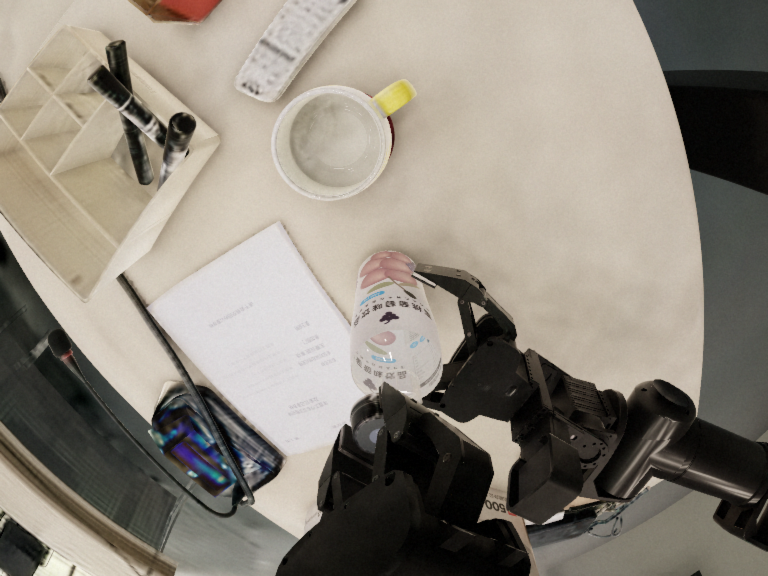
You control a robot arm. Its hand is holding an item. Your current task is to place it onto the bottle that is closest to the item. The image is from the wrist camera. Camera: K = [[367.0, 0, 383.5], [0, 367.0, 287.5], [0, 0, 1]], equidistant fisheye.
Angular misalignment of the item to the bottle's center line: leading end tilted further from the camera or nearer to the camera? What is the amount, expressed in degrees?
7 deg further
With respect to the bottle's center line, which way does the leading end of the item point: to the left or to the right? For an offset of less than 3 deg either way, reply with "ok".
Left
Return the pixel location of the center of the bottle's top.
[400, 406]
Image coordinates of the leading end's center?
[377, 414]
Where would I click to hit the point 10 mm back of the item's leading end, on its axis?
[378, 424]
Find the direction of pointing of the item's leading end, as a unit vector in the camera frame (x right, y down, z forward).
[-0.10, -0.32, 0.94]
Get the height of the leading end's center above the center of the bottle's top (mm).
6.3
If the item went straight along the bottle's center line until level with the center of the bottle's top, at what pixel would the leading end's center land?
[376, 406]
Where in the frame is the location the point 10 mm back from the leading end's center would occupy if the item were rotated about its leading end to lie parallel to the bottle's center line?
[377, 426]
